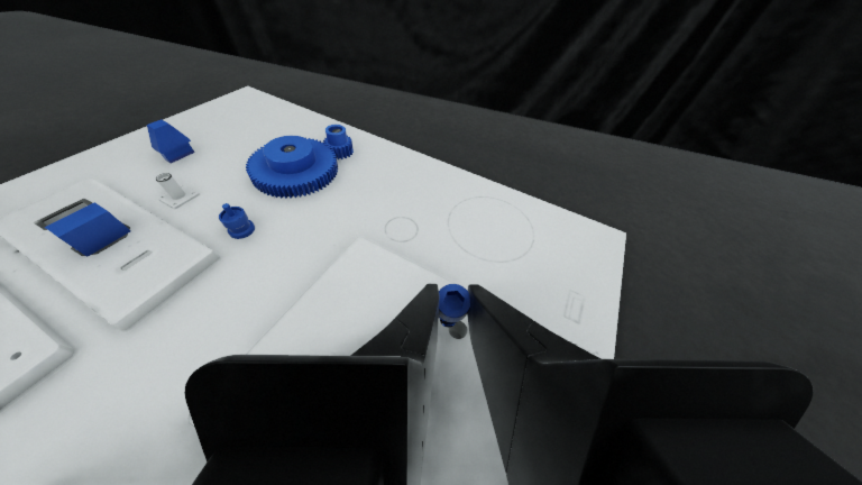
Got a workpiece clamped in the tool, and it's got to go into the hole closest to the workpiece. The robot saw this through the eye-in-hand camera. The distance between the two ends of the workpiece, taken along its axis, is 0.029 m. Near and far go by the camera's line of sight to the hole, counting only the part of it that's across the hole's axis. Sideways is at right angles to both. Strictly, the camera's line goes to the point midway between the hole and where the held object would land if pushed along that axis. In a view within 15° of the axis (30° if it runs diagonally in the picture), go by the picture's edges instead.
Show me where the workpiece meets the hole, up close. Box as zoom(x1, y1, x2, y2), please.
zoom(380, 250, 500, 370)
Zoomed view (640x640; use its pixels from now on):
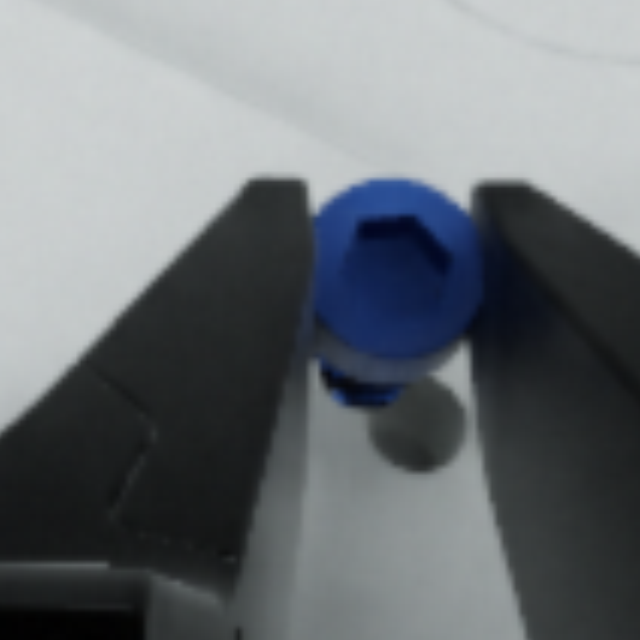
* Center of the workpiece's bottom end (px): (364,360)
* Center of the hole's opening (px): (416,421)
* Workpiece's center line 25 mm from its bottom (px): (390,278)
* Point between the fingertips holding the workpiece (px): (367,246)
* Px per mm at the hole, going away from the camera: 10.5
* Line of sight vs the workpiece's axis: 13.8 degrees
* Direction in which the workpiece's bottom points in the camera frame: [-0.02, 0.47, 0.88]
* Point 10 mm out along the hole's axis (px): (435,376)
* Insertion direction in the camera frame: [-0.08, 0.63, 0.78]
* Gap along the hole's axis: 9.1 mm
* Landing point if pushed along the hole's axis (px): (351,402)
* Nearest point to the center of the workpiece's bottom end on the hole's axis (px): (433,380)
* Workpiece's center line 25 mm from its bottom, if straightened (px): (408,218)
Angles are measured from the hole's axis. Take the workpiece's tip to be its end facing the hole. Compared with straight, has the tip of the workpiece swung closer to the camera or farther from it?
farther
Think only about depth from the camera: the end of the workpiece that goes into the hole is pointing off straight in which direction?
Away from the camera
